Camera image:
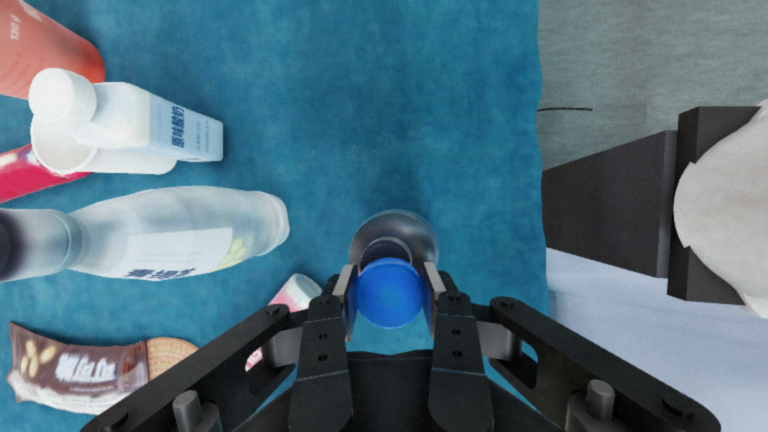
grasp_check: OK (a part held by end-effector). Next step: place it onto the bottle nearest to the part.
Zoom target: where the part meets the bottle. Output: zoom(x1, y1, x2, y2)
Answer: zoom(320, 220, 470, 370)
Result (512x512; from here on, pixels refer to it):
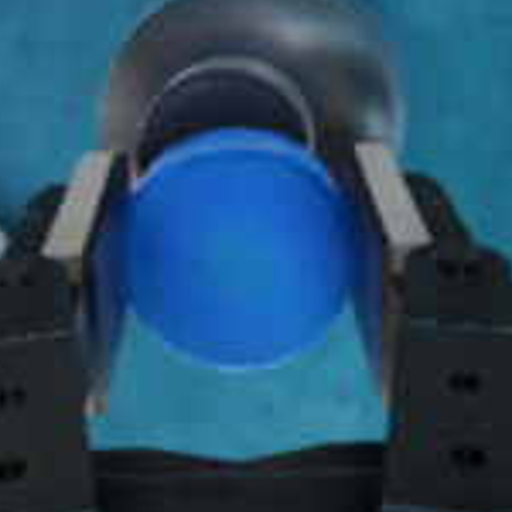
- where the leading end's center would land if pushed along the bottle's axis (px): (237, 227)
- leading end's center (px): (236, 230)

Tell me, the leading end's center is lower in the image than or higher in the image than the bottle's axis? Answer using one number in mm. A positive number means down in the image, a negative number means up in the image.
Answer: 11.1

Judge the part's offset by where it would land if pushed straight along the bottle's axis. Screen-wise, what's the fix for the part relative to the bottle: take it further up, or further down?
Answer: Take it further up on the screen.
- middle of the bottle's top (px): (220, 156)
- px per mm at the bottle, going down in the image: 6.3

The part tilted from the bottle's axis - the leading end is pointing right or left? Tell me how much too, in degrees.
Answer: 7° left

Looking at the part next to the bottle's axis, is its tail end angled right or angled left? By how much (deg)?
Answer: 7° right
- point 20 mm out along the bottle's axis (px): (202, 183)
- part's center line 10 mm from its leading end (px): (237, 249)
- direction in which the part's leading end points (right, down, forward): [0.00, -0.02, 1.00]

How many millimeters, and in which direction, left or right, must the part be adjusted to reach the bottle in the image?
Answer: 2.7 mm, left
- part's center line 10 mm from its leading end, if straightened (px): (228, 249)

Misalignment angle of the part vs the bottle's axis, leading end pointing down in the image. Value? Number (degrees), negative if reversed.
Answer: 0
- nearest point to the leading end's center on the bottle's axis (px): (218, 159)
